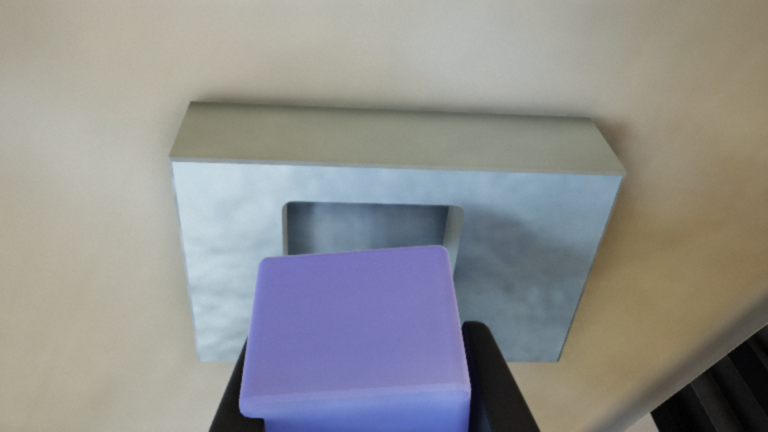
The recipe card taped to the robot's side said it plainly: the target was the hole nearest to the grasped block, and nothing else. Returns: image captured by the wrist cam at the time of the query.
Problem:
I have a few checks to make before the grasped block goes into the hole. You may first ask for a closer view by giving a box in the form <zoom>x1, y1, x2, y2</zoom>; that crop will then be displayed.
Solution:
<zoom>190, 72, 550, 432</zoom>
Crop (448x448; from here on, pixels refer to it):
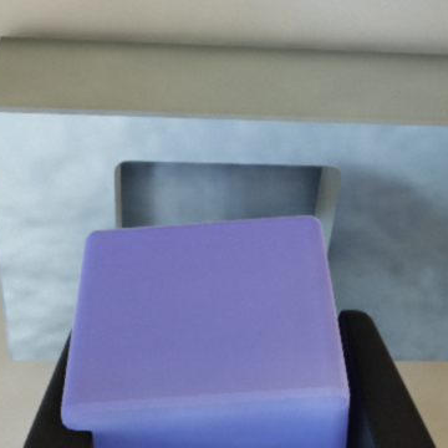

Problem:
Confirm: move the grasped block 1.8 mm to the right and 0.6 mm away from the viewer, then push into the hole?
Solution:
Not yet. Tilt the grasped block's tail end 6 degrees toward the viewer, pivoting on its leading end. Turn it 8 degrees clockwise, as seen from its tail end. Then make that move, and guide it straight in.

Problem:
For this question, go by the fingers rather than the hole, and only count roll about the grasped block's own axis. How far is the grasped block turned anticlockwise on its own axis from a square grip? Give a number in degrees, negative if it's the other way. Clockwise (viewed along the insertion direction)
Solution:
8

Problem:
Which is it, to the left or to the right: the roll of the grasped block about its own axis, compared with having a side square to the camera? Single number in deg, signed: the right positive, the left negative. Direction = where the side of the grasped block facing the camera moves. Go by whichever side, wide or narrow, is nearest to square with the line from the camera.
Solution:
-4

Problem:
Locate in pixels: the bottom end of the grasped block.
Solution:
[211, 295]

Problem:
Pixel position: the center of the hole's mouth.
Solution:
[222, 254]

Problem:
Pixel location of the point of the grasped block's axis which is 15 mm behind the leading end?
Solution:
[214, 395]

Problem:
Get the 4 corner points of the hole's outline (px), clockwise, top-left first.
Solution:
[113, 160], [343, 166], [312, 331], [118, 330]

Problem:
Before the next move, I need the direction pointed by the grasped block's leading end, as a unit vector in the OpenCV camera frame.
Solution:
[-0.04, -0.68, 0.73]

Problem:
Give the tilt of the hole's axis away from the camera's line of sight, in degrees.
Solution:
42

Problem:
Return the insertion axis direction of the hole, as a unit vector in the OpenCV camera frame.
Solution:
[-0.06, -0.60, 0.80]

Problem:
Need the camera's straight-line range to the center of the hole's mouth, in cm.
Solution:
11.3 cm

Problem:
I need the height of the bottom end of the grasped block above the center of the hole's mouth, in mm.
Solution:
8.7

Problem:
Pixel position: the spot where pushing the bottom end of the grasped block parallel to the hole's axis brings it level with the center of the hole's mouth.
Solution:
[209, 251]
